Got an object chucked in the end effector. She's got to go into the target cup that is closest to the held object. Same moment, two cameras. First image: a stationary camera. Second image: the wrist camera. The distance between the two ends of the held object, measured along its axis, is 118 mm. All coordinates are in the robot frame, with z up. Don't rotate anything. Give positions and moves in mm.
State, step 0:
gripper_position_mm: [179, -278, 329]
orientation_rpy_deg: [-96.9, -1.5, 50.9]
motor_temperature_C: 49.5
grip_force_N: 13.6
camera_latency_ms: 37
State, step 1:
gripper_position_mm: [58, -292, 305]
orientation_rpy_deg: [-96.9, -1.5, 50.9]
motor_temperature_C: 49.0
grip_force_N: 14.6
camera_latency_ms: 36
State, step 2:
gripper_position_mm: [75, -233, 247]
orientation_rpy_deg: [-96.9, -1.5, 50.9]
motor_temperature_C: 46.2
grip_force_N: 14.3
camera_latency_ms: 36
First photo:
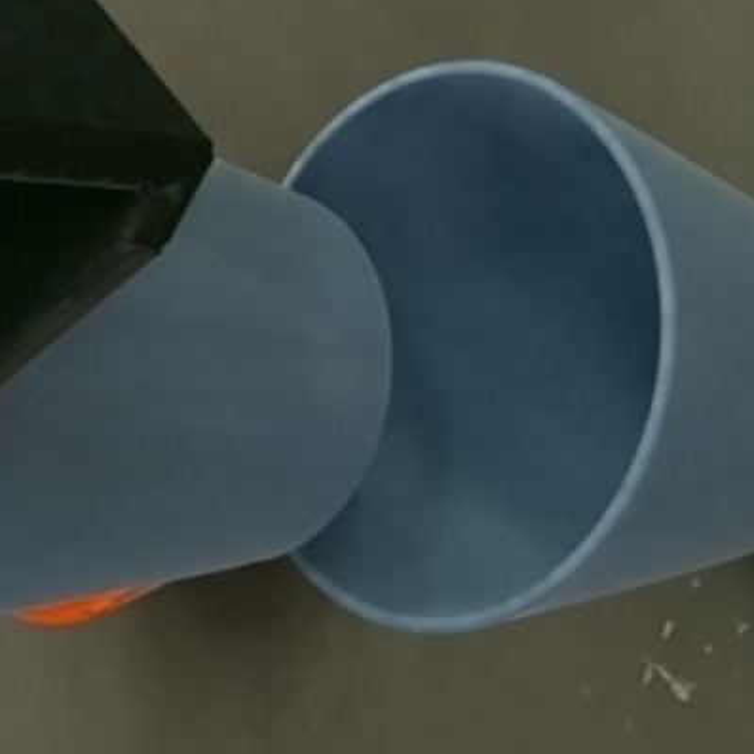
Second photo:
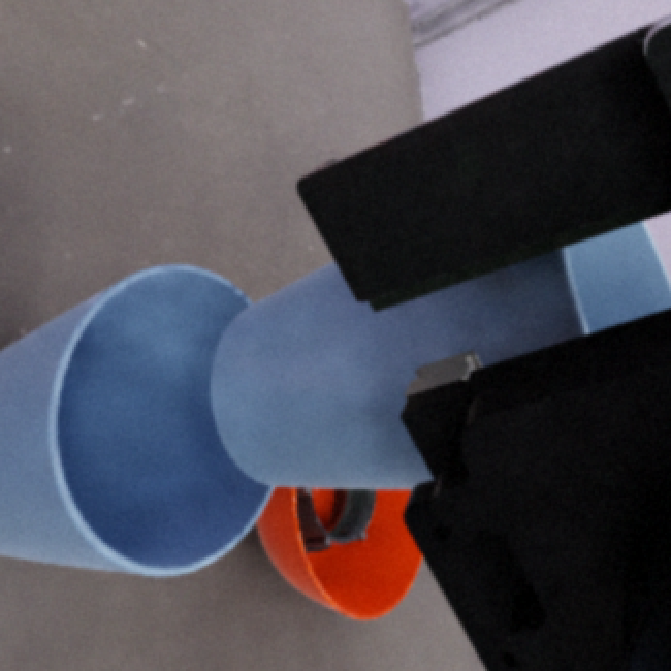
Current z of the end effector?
247 mm
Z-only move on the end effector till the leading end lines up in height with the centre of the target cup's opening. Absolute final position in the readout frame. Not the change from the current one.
[75, -233, 232]
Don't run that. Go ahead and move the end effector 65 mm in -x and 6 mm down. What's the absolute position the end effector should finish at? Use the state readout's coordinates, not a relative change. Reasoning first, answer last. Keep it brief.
Now at [75, -233, 247]
Move by [-65, 0, -6]
x: 75 - 65 = 10
y: -233 + 0 = -233
z: 247 - 6 = 241
=> [10, -233, 241]
